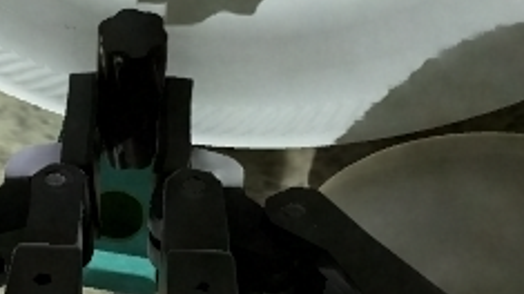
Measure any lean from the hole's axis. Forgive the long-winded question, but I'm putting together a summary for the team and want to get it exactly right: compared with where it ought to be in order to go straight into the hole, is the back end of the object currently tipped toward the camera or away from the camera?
Away
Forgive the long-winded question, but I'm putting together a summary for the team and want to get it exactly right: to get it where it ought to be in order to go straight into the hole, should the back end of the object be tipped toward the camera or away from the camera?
Toward
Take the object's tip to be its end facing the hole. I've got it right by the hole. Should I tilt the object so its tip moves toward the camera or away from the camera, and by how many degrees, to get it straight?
Tip away from the camera, 4°
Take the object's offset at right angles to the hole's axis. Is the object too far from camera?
No
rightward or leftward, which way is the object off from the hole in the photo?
rightward
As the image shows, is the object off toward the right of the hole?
Yes
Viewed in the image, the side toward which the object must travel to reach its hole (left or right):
Left
